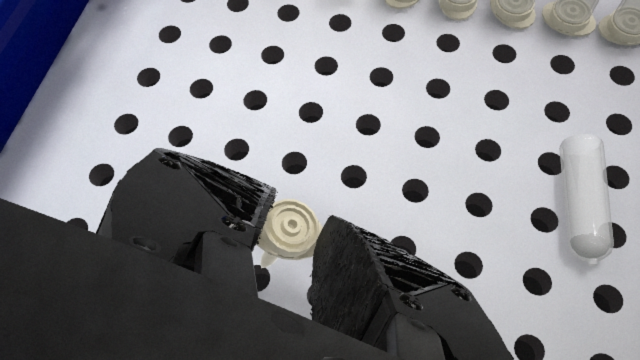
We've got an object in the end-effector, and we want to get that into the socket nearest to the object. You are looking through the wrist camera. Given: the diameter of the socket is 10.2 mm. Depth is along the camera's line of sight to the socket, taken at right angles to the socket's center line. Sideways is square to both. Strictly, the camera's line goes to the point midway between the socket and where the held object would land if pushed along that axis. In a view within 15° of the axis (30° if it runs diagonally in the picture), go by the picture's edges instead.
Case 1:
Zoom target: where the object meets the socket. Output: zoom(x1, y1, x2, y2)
zoom(190, 220, 300, 330)
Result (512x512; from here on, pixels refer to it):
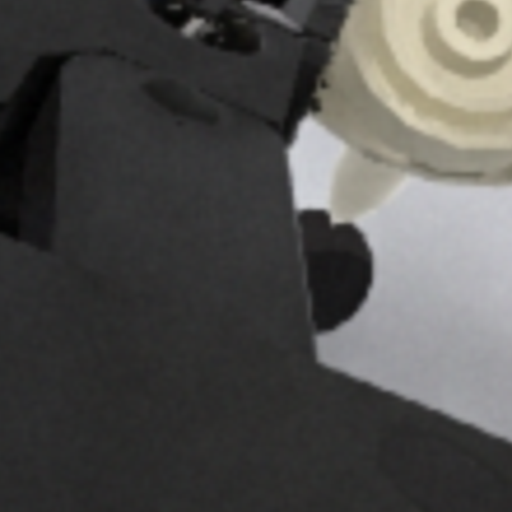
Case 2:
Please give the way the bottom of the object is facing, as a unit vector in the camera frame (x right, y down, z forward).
[-0.32, 0.46, 0.83]
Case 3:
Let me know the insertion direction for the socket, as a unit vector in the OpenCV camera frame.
[0.04, 0.43, 0.90]
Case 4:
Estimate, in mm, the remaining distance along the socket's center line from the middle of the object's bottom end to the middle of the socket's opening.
11.6 mm
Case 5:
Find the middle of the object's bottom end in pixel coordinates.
(332, 224)
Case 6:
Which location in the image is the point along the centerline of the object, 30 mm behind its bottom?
(440, 71)
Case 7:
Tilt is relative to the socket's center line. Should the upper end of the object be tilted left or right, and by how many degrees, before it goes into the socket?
Left, 20 degrees
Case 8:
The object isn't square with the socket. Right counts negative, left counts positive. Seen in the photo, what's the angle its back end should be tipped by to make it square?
20°
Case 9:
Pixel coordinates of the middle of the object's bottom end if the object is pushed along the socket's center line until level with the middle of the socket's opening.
(351, 267)
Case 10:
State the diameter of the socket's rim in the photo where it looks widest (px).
132 px
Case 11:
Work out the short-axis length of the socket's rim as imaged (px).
123 px
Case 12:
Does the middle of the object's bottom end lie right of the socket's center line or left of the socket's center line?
Right
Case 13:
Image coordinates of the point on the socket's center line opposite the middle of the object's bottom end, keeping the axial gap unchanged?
(287, 228)
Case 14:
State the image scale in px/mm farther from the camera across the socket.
12.2
